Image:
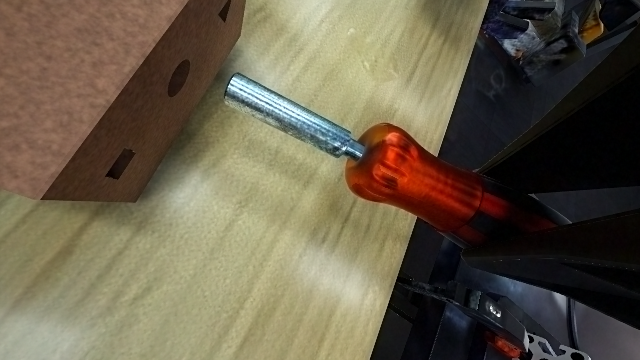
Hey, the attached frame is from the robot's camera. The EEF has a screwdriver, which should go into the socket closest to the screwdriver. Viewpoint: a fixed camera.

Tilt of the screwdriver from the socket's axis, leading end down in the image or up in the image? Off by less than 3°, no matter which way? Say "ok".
Down
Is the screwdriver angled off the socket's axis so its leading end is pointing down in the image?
Yes
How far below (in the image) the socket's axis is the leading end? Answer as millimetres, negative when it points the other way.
-5.2
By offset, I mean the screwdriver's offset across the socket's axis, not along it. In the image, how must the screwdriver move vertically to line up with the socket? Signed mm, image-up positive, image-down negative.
-5.2 mm
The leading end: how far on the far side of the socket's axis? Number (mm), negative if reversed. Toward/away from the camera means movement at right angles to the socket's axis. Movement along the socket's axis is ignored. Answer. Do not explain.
+3.6
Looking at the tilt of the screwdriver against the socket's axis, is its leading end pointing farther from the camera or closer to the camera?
Farther
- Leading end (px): (230, 87)
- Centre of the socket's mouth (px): (179, 78)
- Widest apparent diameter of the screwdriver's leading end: 34 px
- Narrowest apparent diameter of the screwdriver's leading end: 8 px
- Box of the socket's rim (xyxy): [167, 59, 190, 97]
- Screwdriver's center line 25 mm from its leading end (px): (304, 125)
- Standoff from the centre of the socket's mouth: 11.8 mm
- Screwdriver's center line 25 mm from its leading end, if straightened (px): (300, 129)
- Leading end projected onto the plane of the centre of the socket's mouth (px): (191, 64)
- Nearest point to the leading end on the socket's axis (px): (220, 102)
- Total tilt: 6.3°
